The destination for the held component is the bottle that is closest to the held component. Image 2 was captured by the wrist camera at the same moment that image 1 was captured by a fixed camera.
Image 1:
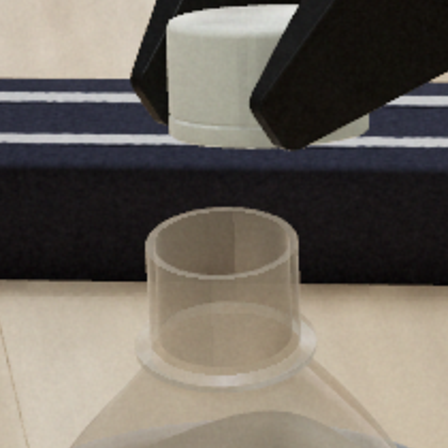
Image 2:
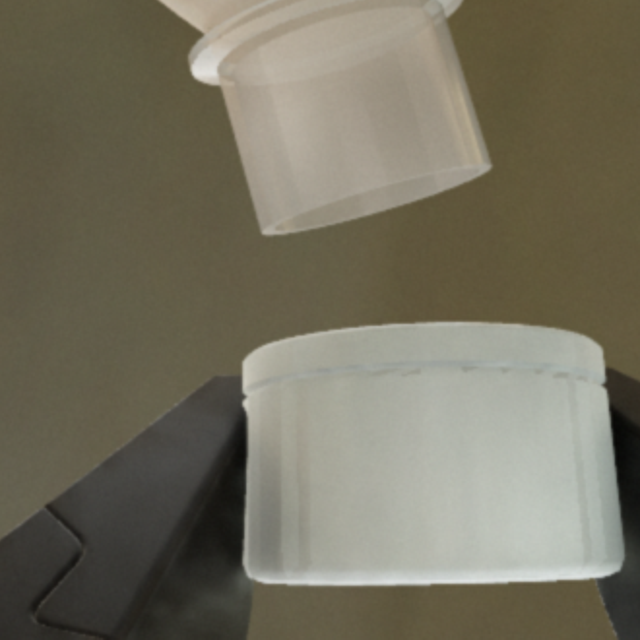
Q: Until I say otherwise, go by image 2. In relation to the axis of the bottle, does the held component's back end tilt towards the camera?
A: yes
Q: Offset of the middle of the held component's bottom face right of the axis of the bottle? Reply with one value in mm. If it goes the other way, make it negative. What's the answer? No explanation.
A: -0.2
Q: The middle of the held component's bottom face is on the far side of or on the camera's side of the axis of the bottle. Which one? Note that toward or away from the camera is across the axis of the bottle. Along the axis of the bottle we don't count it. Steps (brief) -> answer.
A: Image 2: leading end at (419, 356), bottle at (376, 201)
Image 1: leading end at (269, 132), bottle at (221, 242)
Let g be the gap along the axis, d the offset away from image 2's camera, and s the offset to the right in image 2
s ≈ -0.2 mm
In image 2 it looks 14.7 mm out along the axis: 0.99 g + 0.11 d = 14.7
In image 1 it looks 8.4 mm across the axis (right is positive): -0.77 d + 0.64 s = 8.4
Solving: g = 16.1 mm, d = -11.1 mm
=> camera's side
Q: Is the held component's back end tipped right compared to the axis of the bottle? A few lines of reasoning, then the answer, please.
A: Leading end at (419, 356)
10 mm back along its center line: (425, 469)
If it were straight, that would be at (451, 464)
The difference has a component of 25.5 px left
At about 11.19 px/mm, that's 25.5 / 11.19 = 2.3 mm
Its back end leans asin(2.3 / 10) = 13° that way, so its leading end points right
=> no
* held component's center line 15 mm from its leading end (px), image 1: (266, 41)
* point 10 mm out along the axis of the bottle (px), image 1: (219, 187)
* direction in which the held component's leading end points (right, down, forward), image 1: [0.03, 0.99, 0.16]
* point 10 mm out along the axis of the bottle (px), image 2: (403, 294)
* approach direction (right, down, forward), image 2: [-0.27, -0.95, 0.15]
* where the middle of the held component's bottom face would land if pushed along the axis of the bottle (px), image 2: (371, 189)
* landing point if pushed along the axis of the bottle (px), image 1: (272, 219)
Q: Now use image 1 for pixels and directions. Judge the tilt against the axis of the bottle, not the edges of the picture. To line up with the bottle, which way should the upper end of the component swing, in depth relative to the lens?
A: Toward the lens
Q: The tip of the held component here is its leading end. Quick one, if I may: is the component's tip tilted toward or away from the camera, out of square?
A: Toward
